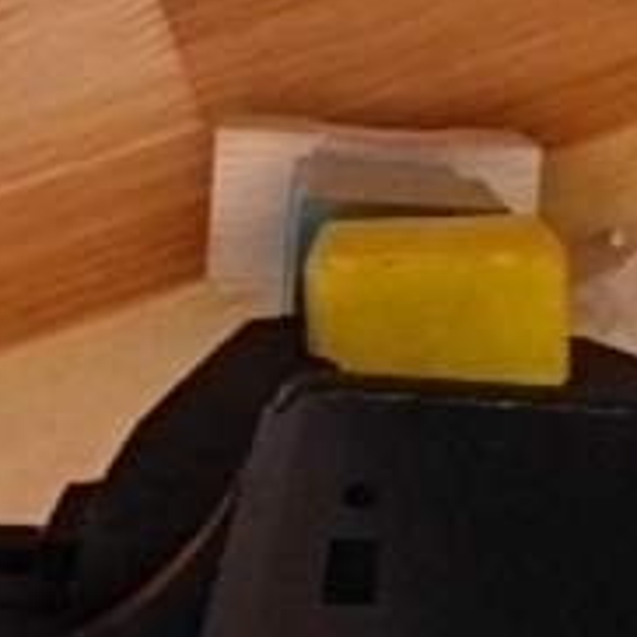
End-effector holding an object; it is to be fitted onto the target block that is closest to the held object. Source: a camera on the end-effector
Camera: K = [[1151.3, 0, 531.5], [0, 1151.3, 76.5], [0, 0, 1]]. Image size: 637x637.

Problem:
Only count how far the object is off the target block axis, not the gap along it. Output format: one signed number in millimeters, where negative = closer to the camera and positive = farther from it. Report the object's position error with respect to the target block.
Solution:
1.9
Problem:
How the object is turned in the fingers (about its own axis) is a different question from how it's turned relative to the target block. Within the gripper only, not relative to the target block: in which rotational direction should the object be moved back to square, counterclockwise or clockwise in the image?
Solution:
Clockwise
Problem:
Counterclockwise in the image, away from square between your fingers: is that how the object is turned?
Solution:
Yes
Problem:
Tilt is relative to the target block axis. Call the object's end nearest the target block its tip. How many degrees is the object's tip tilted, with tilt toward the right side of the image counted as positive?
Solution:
3°
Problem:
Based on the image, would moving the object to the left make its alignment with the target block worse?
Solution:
No
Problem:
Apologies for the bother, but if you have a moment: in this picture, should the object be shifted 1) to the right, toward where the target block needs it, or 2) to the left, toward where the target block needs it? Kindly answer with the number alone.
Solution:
2
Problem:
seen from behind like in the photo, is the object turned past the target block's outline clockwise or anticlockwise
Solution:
anticlockwise
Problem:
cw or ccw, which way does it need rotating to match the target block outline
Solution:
cw
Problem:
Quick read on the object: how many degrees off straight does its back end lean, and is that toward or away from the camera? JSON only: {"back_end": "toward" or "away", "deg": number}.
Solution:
{"back_end": "toward", "deg": 3}
